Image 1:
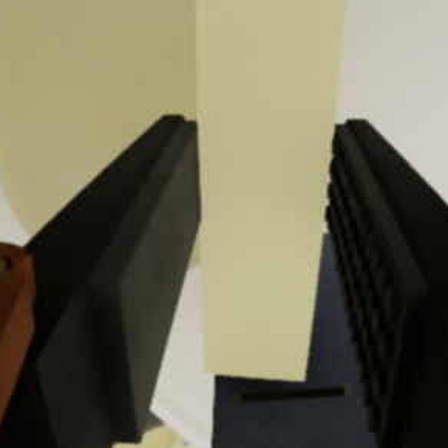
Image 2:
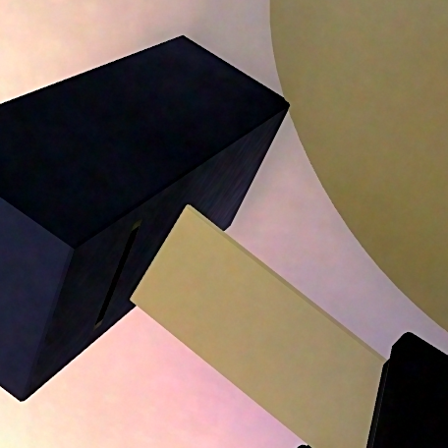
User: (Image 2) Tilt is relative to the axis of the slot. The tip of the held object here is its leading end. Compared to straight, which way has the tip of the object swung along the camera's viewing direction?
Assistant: Toward the camera
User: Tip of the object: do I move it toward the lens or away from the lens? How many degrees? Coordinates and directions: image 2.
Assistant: Away from the lens, 3.4°
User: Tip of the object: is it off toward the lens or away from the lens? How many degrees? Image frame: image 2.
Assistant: Toward the lens, 3.4°
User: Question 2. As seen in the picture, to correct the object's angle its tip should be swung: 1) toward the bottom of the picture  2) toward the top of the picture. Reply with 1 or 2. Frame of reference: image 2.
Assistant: 1
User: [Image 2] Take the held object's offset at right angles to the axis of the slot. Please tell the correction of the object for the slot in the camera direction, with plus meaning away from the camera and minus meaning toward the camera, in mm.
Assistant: +4 mm
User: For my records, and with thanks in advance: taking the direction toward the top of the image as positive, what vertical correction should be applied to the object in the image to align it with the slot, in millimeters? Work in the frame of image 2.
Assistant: -9 mm
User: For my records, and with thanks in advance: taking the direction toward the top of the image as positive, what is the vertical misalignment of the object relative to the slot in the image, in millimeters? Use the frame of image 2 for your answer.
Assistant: +9 mm
